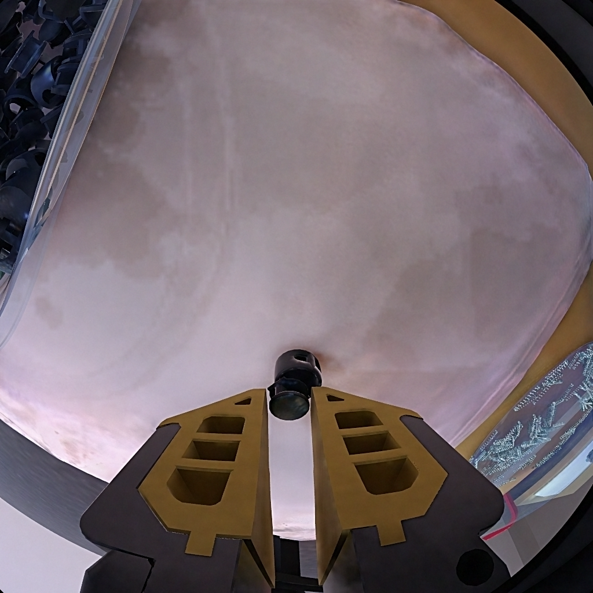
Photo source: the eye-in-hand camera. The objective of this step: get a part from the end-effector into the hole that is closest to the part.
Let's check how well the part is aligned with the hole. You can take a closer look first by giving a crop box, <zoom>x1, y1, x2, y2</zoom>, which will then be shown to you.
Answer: <zoom>240, 340, 340, 440</zoom>
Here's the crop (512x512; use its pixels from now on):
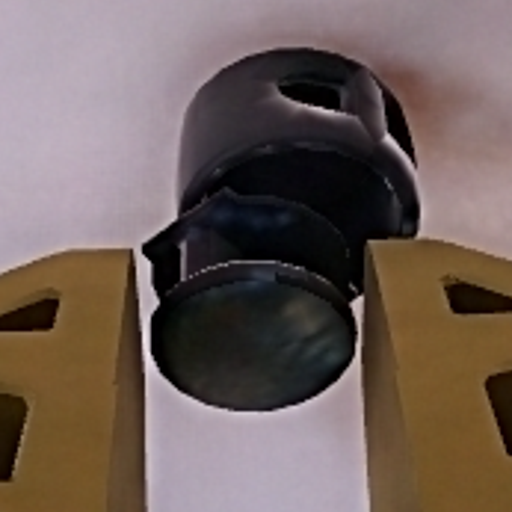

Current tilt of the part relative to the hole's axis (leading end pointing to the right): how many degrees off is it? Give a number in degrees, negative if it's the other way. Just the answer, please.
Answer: 0

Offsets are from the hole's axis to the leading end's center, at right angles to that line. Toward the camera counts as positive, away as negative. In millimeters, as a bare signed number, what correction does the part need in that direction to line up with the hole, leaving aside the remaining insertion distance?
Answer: 2.3

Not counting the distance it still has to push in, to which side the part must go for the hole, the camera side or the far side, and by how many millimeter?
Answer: To the camera side, 2.3 mm.

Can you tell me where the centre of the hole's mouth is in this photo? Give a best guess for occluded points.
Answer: (299, 229)

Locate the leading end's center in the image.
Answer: (250, 266)

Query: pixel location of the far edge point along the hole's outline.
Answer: (301, 301)

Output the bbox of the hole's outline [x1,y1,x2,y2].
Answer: [199, 151, 399, 300]

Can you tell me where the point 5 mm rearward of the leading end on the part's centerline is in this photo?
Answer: (252, 319)

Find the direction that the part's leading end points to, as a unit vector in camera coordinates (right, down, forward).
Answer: [-0.05, -0.42, 0.90]

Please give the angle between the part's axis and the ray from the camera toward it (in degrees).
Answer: 44°

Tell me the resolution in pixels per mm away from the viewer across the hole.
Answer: 11.2

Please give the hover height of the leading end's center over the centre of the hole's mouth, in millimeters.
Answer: 1.0 mm

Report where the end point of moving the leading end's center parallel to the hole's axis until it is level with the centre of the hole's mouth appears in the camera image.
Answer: (250, 256)

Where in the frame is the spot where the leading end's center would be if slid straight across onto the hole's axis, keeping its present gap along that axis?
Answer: (300, 238)

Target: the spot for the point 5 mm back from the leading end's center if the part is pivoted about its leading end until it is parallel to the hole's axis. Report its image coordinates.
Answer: (251, 318)
